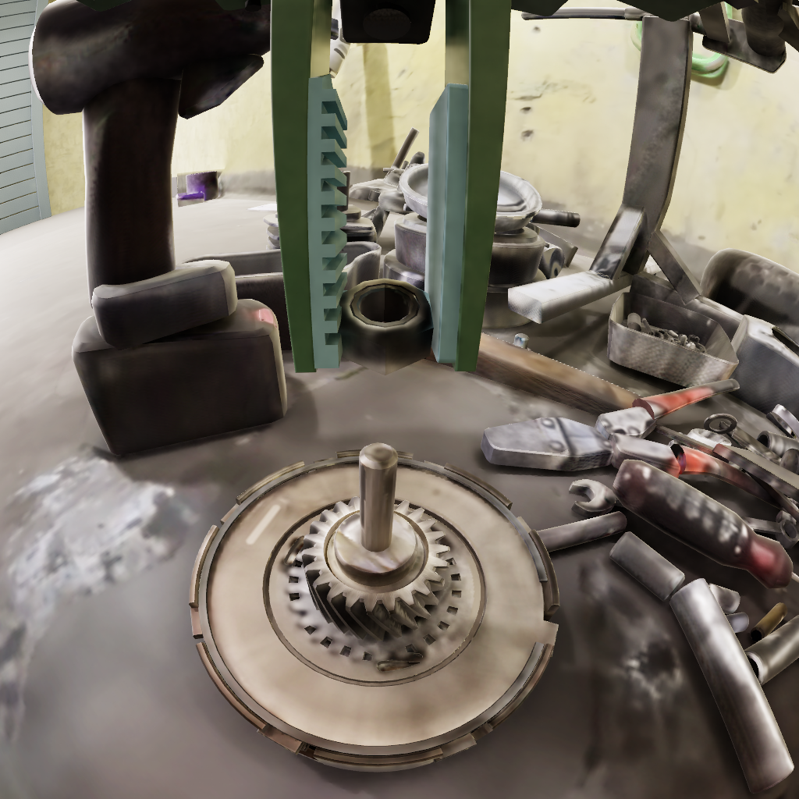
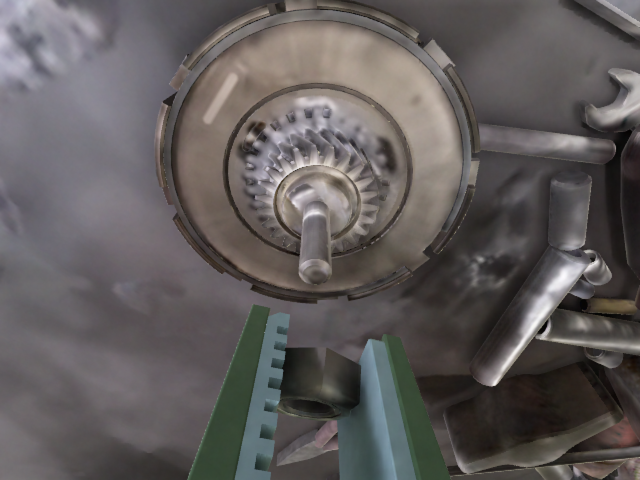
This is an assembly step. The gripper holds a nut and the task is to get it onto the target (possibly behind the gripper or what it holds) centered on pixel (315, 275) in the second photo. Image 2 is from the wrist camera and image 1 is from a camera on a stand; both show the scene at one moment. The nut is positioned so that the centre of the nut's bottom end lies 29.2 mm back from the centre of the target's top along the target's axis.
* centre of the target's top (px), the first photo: (378, 452)
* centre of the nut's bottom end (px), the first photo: (384, 337)
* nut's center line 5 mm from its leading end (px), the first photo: (384, 318)
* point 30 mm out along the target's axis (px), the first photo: (383, 334)
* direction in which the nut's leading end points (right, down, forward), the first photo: [-0.04, 0.61, 0.79]
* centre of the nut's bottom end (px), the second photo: (314, 365)
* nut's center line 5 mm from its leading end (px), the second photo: (311, 390)
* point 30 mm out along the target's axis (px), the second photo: (312, 369)
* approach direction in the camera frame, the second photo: [0.00, -0.55, 0.83]
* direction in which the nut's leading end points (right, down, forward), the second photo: [0.12, -0.76, 0.64]
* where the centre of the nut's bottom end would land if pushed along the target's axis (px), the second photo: (316, 274)
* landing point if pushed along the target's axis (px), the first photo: (379, 451)
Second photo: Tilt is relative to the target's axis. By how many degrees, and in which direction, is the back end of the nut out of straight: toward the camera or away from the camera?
17°, away from the camera
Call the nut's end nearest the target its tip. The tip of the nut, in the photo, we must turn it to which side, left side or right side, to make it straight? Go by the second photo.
left
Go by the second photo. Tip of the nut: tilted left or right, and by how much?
Right by 6°
